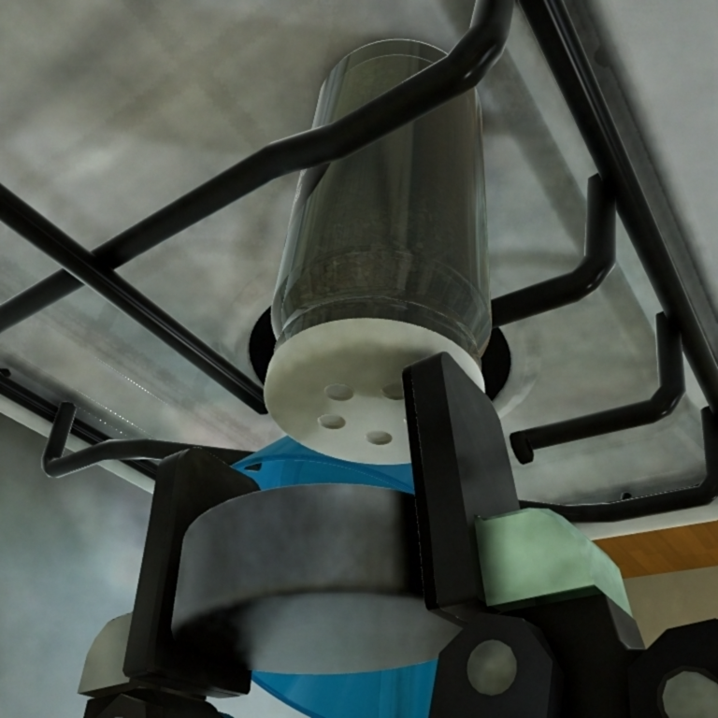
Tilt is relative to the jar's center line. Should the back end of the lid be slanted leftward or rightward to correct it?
It should be slanted leftward.
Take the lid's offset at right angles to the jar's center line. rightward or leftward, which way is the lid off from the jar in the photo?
leftward
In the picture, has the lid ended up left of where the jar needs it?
Yes
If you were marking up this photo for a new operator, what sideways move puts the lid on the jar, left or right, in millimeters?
Right, 5.3 mm
